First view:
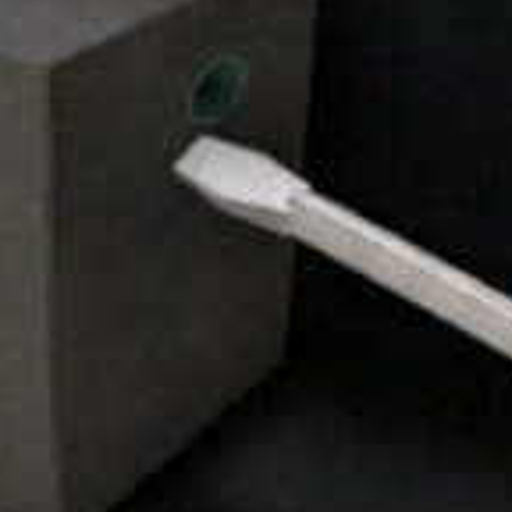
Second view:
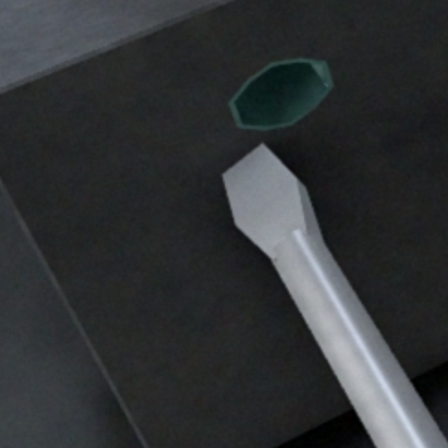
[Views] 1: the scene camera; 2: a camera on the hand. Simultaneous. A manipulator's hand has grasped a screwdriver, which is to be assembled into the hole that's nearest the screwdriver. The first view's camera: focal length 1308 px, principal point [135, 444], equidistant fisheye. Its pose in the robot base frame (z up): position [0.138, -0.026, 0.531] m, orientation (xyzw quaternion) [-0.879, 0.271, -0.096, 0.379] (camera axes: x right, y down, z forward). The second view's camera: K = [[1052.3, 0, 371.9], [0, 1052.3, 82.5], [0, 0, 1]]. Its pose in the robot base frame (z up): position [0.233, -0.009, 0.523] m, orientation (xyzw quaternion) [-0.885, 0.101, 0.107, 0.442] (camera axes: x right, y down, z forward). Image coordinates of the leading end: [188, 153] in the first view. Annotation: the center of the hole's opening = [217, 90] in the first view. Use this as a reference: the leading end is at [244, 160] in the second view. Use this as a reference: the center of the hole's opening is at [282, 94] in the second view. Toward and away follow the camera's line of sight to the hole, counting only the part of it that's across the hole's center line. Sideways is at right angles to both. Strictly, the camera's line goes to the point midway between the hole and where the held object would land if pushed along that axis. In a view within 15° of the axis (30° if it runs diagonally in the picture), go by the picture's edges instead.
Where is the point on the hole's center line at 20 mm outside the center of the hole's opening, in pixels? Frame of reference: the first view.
[377, 145]
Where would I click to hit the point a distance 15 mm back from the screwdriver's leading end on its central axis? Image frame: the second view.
[304, 262]
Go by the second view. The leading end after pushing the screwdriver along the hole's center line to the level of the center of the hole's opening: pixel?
[242, 157]
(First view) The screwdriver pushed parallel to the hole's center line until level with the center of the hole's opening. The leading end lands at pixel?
[184, 152]
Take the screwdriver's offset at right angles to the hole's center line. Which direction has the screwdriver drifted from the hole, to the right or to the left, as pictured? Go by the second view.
It has drifted to the left.
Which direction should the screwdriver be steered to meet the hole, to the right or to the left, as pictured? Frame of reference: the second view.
It should be steered to the right.
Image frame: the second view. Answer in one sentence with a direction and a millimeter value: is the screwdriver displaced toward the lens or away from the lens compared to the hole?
It is displaced 4.2 mm away from the lens.
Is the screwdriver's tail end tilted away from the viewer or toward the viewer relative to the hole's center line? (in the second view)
Away
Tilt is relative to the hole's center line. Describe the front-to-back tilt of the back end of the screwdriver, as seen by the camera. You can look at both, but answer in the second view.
Leaning away from the camera
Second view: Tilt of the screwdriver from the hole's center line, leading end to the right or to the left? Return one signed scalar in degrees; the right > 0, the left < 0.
-1
